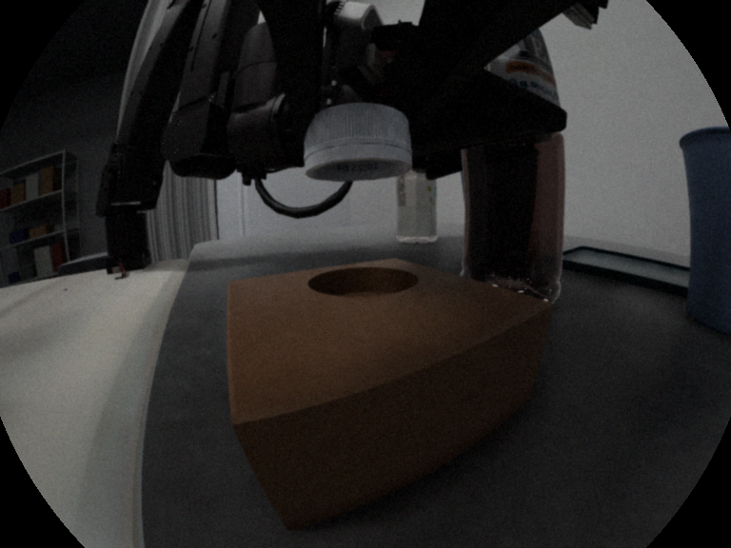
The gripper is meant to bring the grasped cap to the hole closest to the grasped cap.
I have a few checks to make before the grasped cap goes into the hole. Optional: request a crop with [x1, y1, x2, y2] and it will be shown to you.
[270, 130, 550, 410]
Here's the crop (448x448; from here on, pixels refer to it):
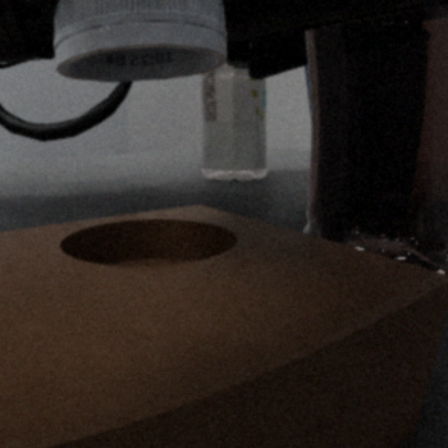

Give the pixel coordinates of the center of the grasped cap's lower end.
[141, 66]

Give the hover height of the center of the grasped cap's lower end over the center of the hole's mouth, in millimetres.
31.1 mm

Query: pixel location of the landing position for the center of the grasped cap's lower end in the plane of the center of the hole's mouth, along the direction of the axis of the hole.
[147, 238]

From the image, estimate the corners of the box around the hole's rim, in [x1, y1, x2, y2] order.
[60, 219, 236, 266]

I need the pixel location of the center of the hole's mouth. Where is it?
[148, 238]

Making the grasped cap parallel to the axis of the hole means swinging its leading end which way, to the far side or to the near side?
far side

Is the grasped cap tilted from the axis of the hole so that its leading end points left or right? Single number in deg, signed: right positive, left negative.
1

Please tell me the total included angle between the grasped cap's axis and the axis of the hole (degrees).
4°
